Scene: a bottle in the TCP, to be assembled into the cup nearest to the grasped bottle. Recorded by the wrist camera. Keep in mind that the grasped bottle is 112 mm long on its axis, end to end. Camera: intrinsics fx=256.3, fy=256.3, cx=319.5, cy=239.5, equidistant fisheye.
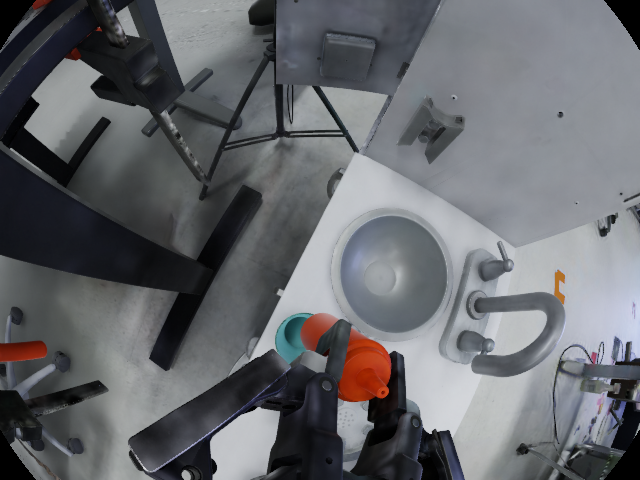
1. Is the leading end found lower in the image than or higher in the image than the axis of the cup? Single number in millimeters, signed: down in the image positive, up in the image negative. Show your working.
Leading end at (321, 333), cup at (304, 341)
Gap along the axis ≈ 7.9 mm
Pushed straight in, it lands at (320, 332)
Its miss has a component of 8.7 px up in the image
Scale that way ≈ 1.16 px/mm
Offset = 8.7 / 1.16 = 7.5 mm
Answer: -7.5
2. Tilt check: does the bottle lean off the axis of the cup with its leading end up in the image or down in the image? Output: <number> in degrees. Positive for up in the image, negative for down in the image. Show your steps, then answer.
Leading end at (321, 333)
50 mm back along its center line: (339, 351)
If it were straight, that would be at (331, 342)
The difference has a component of 9.7 px down in the image
At about 1.54 px/mm, that's 9.7 / 1.54 = 6.3 mm
Its rear end leans asin(6.3 / 50) = 7° that way, so its leading end points up in the image
Answer: 7
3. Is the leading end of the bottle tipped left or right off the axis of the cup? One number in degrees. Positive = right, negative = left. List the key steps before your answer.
Leading end at (321, 333)
50 mm back along its center line: (339, 351)
If it were straight, that would be at (331, 342)
The difference has a component of 7.9 px right
At about 1.59 px/mm, that's 7.9 / 1.59 = 5.0 mm
Its rear end leans asin(5.0 / 50) = 6° that way, so its leading end points left
Answer: -6
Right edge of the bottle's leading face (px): (342, 332)
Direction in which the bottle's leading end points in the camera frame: [-0.22, 0.11, 0.97]
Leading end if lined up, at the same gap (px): (304, 342)
